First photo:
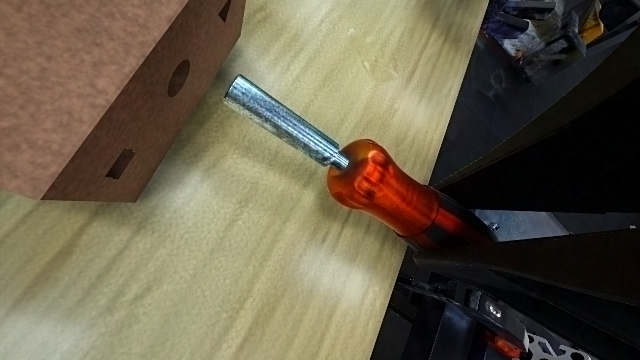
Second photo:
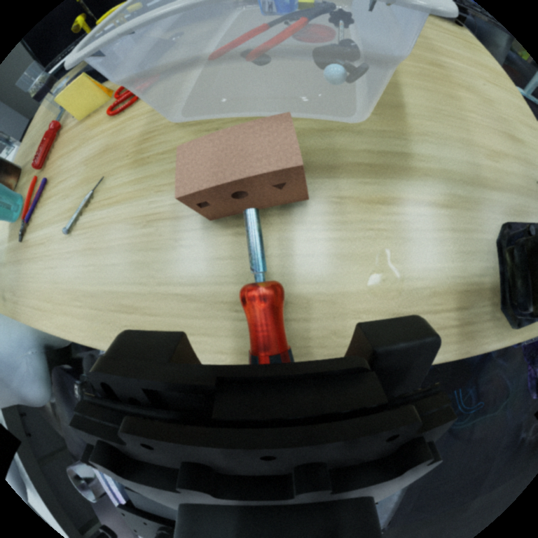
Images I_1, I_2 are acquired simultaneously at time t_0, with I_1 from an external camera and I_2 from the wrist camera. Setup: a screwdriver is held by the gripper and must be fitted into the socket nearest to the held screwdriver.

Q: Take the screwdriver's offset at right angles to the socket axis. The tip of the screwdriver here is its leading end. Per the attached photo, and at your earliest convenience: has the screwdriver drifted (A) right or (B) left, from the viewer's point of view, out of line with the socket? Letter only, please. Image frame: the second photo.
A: A
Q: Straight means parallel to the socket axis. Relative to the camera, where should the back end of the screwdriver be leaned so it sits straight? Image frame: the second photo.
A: Toward the camera
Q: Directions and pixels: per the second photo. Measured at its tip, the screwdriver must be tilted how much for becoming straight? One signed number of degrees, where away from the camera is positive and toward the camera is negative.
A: +6°
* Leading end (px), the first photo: (230, 87)
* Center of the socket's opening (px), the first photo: (179, 78)
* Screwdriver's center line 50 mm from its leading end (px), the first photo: (349, 168)
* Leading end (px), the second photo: (251, 210)
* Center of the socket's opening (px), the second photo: (239, 195)
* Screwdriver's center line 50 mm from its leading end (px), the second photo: (261, 287)
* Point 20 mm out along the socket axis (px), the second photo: (242, 223)
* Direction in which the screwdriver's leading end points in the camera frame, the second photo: [-0.13, -0.99, 0.03]
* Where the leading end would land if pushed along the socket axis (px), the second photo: (249, 193)
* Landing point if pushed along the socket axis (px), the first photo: (191, 64)
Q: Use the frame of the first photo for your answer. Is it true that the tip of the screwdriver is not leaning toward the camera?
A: No
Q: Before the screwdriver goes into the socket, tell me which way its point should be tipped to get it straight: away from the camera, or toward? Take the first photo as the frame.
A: Away
